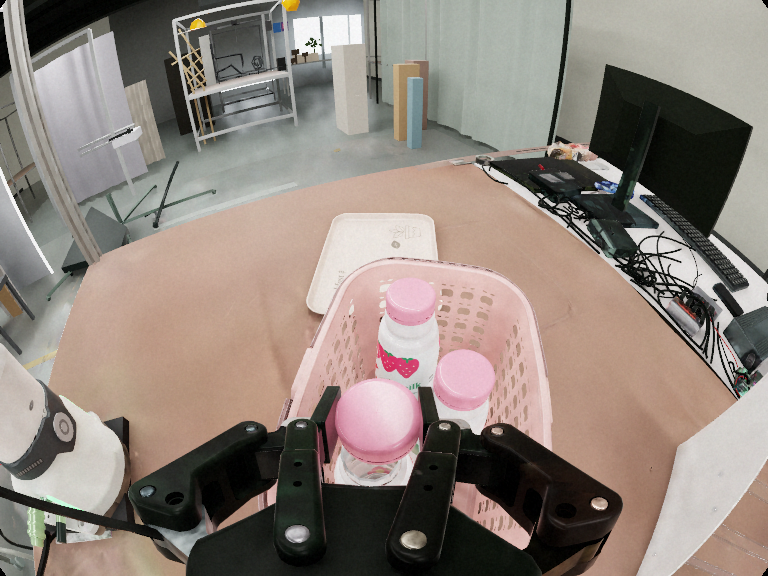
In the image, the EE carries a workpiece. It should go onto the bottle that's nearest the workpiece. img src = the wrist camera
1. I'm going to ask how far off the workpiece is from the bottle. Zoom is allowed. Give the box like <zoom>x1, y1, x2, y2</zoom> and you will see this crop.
<zoom>280, 360, 440, 520</zoom>
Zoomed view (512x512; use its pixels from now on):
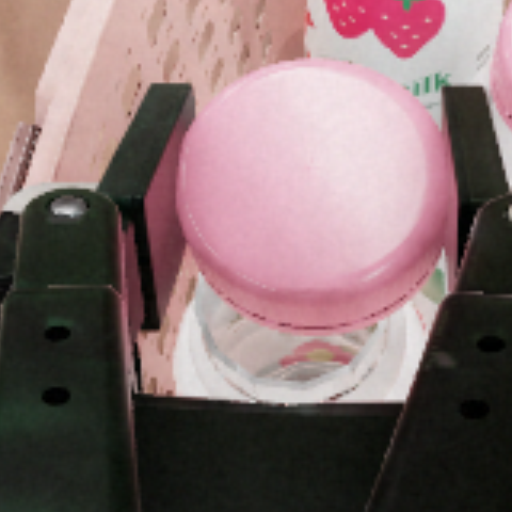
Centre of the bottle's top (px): (290, 297)
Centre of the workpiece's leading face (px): (317, 213)
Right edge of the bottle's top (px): (388, 285)
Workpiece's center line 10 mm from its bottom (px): (313, 187)
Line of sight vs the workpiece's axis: 23.4°
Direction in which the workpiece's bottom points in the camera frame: [0.04, 0.74, 0.68]
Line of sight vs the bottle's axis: 18.2°
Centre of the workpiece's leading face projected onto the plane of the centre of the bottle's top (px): (322, 273)
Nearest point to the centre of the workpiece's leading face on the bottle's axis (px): (281, 241)
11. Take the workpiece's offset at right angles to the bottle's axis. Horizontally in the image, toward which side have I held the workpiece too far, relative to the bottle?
The right.
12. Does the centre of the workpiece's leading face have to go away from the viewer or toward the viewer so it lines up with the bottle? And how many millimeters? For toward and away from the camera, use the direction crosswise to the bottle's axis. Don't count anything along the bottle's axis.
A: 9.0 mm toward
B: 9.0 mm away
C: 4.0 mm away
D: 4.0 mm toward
D
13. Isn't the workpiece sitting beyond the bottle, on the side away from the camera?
Yes
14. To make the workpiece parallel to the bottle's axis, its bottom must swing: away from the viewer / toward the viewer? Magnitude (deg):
0.8° away
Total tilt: 1.3°
